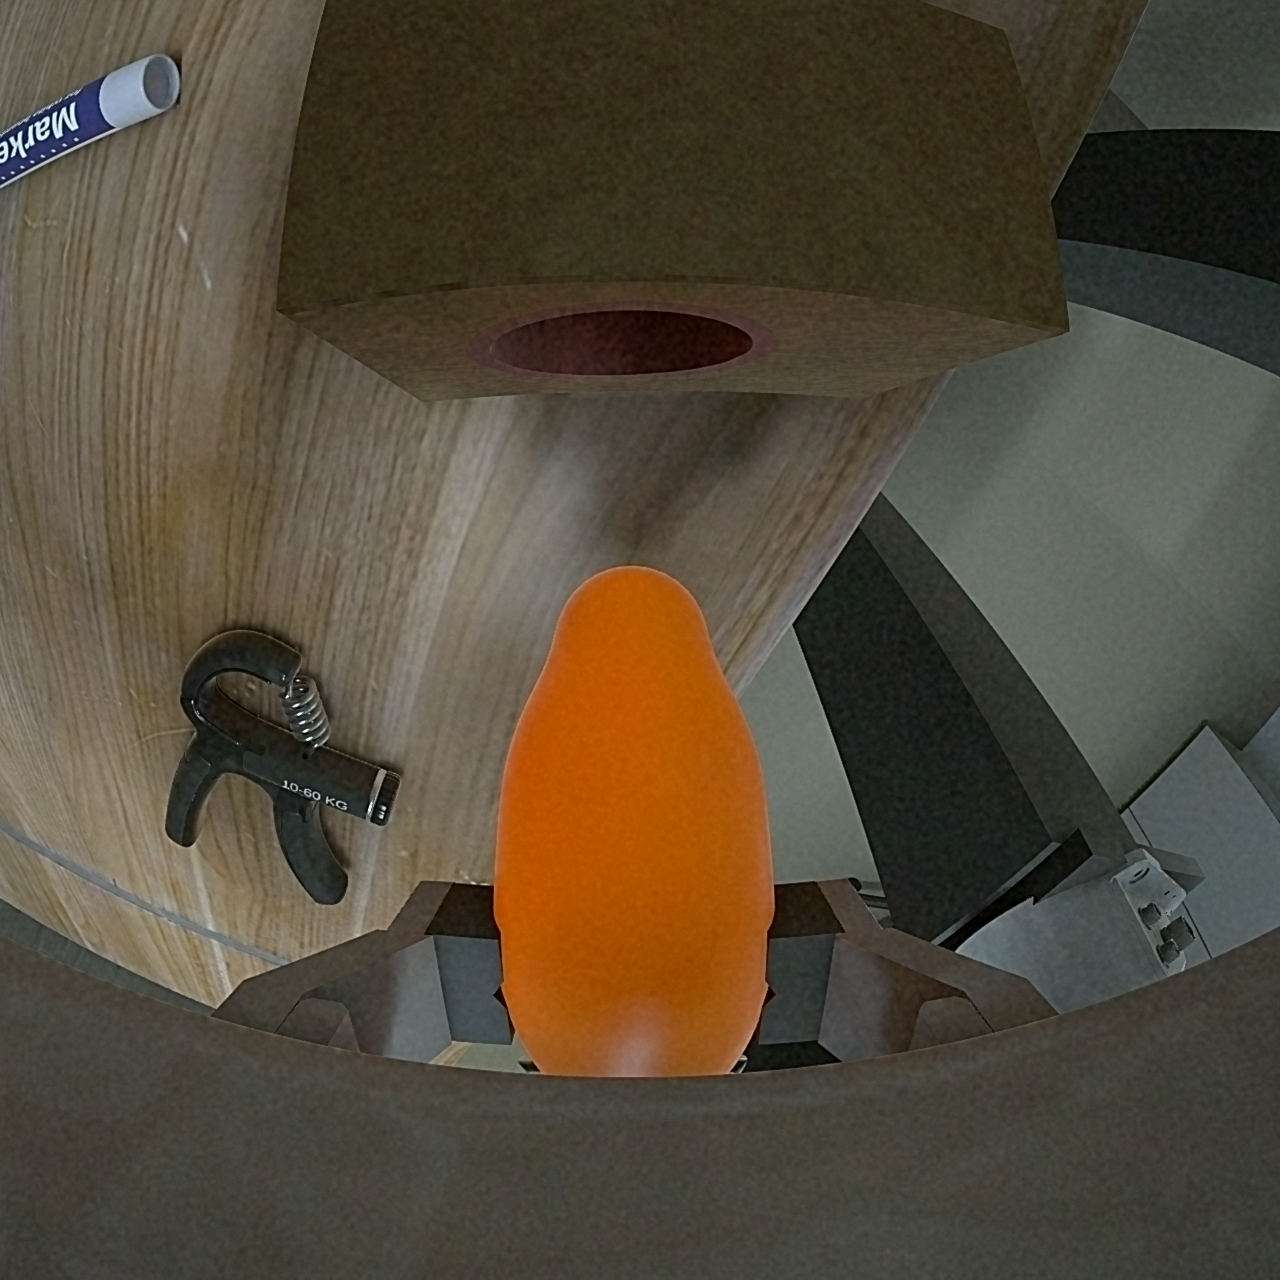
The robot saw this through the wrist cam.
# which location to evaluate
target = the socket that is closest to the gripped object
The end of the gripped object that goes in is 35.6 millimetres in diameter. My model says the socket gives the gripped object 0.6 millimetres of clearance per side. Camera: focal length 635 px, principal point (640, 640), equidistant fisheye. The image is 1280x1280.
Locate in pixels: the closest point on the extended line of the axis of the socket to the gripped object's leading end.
(627, 569)
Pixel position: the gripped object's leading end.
(630, 569)
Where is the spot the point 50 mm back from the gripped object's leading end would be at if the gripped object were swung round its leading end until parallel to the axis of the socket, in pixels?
(640, 877)
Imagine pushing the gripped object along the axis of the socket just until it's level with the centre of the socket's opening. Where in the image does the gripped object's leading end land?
(625, 348)
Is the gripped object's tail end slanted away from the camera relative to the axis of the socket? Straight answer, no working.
no
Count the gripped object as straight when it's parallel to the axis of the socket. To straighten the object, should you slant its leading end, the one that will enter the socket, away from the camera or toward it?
toward
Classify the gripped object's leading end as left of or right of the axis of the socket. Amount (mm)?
right, 0.5 mm
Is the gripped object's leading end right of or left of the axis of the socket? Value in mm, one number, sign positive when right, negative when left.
0.5
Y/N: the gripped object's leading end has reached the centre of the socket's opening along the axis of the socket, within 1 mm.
no
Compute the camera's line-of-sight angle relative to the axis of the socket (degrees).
75.7 degrees
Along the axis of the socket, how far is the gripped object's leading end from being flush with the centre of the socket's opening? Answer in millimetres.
31.7 mm
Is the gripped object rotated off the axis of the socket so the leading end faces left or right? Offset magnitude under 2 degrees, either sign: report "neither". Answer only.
neither
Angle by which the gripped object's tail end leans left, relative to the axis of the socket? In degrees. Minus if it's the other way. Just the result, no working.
1.2
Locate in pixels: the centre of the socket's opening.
(621, 348)
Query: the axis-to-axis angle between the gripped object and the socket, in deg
23.0 degrees
